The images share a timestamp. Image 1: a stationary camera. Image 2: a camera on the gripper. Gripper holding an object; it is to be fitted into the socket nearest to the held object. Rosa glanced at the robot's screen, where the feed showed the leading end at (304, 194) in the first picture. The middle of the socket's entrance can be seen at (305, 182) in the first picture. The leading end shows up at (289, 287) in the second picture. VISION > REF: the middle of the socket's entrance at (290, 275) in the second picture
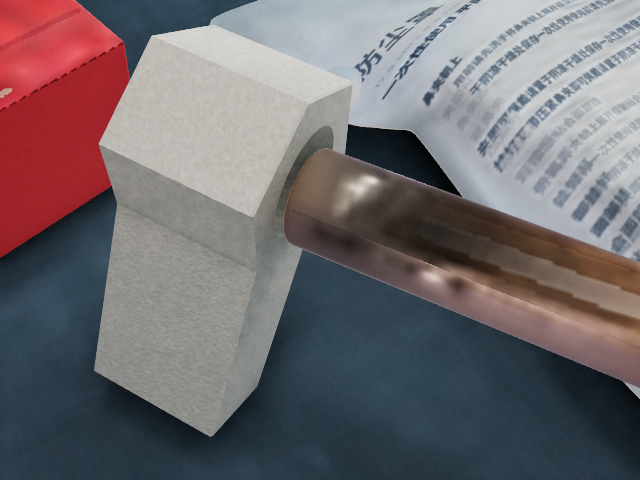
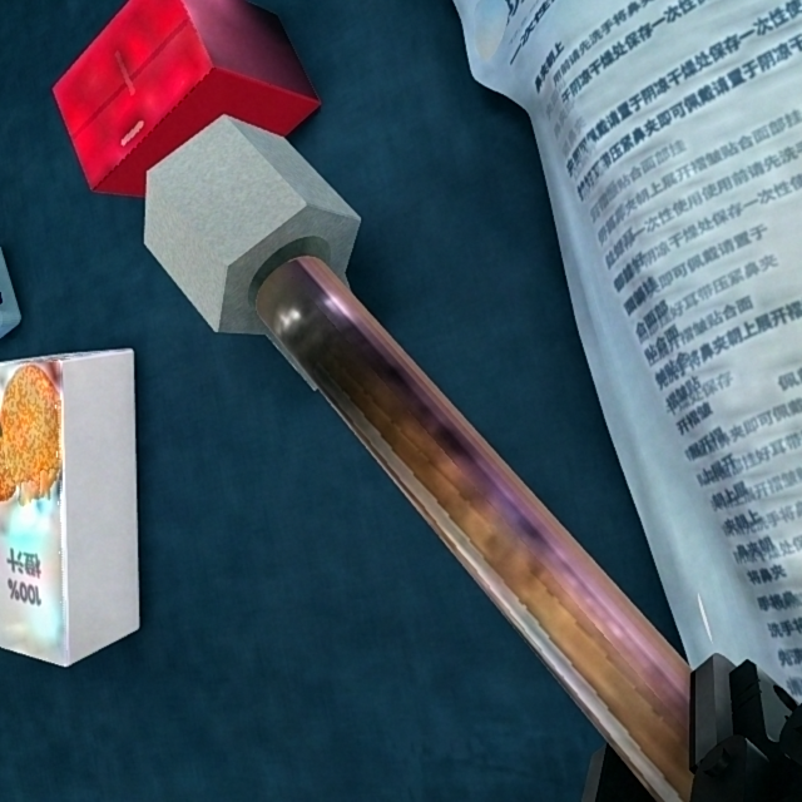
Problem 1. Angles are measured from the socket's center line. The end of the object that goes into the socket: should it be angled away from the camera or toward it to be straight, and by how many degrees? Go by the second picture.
Toward the camera, 4°

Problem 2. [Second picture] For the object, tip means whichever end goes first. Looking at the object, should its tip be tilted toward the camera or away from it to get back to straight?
toward

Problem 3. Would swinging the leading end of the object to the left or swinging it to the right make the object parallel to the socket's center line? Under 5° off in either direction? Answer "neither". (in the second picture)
neither

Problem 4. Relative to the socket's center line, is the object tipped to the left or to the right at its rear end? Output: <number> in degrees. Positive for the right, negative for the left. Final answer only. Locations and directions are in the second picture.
0

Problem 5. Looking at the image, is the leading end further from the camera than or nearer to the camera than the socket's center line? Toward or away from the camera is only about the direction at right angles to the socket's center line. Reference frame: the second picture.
further

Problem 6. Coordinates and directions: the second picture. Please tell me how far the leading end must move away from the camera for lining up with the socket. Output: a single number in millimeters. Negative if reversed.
-1.8

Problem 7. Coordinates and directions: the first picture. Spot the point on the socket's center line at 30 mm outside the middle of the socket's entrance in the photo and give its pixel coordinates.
(421, 235)

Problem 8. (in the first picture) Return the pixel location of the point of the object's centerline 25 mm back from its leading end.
(403, 233)

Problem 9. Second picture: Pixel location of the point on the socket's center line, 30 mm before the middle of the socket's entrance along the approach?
(354, 348)

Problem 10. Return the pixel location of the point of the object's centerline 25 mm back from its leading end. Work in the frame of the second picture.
(339, 345)

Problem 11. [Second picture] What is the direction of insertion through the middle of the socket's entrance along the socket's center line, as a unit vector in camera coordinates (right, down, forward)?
[-0.62, -0.71, 0.33]

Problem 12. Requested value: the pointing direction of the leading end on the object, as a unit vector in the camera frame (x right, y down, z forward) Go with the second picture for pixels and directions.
[-0.60, -0.69, 0.40]

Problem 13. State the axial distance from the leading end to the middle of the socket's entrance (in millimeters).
1.5

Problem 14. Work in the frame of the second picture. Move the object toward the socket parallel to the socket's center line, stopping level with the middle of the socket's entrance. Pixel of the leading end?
(286, 283)

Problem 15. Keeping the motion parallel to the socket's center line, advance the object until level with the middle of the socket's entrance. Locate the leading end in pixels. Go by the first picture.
(299, 192)

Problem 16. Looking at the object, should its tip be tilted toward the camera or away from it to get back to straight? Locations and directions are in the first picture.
toward

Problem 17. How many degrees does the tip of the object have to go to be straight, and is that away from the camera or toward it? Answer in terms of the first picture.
2°, toward the camera

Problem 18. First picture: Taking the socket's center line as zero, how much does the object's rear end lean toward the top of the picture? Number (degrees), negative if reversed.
3

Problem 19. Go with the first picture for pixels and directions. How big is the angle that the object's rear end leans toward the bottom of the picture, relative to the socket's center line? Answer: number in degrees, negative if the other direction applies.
-3

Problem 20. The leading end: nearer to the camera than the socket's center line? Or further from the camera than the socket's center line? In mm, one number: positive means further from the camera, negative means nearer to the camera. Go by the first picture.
-1.0
